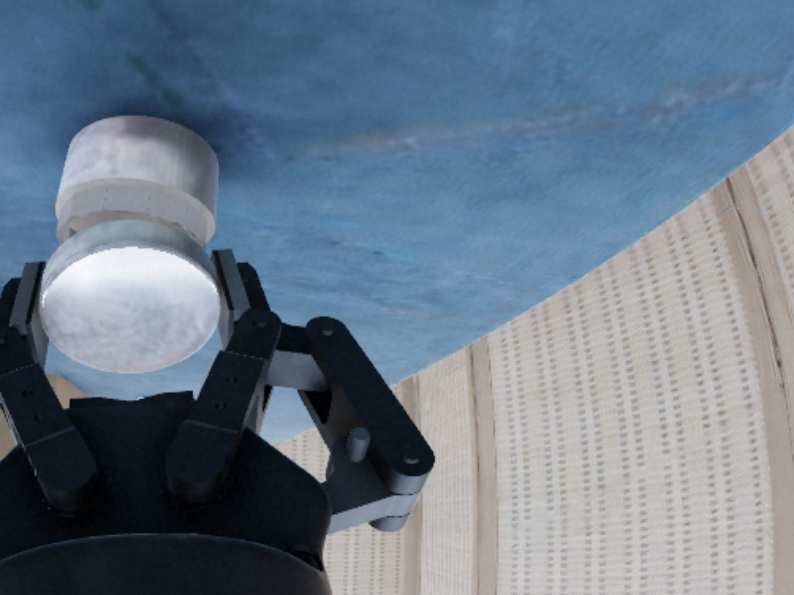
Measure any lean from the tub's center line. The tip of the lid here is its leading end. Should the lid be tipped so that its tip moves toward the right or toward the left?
Its tip should move toward the right.

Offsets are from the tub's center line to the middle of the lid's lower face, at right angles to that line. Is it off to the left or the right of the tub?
right

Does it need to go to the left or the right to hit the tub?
left

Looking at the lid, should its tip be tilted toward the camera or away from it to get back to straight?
toward

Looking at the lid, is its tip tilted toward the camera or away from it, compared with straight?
away

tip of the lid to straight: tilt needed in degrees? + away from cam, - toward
-27°
